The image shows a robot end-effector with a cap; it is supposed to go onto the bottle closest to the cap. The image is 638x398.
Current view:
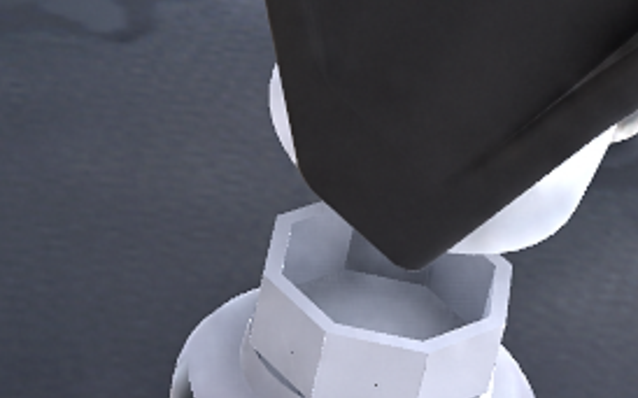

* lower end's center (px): (423, 144)
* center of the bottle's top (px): (390, 269)
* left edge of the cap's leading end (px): (267, 88)
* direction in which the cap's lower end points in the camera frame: [-0.39, 0.68, 0.63]
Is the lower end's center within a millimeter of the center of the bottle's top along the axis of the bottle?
no
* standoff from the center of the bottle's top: 12 mm
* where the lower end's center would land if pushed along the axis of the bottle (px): (397, 255)
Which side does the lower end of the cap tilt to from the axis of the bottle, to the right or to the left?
left
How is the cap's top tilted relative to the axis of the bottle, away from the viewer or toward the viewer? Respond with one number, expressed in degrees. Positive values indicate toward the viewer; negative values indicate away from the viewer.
8
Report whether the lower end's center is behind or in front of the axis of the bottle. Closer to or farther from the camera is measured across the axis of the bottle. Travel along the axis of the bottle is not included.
behind
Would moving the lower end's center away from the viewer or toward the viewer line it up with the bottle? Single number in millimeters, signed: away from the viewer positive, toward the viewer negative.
-2
